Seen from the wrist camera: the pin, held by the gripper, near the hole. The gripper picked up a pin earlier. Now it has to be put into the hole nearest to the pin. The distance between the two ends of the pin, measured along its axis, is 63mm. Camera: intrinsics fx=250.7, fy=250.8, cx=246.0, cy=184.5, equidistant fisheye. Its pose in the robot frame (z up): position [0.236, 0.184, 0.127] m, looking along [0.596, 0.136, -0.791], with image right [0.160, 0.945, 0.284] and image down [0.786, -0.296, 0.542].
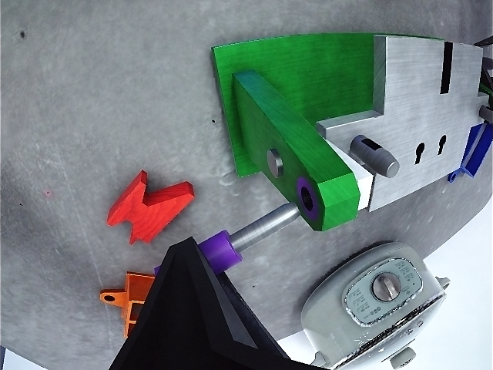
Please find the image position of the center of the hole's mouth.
(307, 199)
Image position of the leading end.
(297, 207)
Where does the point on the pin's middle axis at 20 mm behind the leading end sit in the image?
(253, 233)
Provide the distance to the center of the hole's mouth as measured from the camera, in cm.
9.8 cm
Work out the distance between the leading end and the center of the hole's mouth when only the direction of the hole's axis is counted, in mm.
4.1
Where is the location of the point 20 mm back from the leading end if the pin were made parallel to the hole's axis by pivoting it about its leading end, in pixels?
(249, 223)
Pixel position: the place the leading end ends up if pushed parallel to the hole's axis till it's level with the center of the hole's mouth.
(306, 204)
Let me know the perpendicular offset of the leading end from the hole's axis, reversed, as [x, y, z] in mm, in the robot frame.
[-3.3, 0.0, 0.5]
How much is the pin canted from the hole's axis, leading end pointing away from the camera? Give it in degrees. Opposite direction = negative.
-8
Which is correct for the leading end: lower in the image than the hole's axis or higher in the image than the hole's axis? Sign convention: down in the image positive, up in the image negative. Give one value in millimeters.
2.0
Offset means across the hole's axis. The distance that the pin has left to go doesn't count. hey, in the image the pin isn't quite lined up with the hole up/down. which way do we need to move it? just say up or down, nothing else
up
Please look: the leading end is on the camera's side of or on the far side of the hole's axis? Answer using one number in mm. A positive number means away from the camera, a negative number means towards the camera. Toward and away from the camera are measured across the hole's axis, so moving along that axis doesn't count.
2.7
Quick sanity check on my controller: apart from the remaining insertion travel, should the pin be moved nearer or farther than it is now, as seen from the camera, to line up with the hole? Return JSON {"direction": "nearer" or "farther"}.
{"direction": "nearer"}
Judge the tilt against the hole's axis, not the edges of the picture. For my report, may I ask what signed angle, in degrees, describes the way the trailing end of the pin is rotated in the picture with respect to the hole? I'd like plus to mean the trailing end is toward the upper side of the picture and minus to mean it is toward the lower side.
-12°
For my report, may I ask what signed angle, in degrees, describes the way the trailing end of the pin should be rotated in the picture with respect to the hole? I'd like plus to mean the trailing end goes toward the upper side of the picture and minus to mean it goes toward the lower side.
+12°
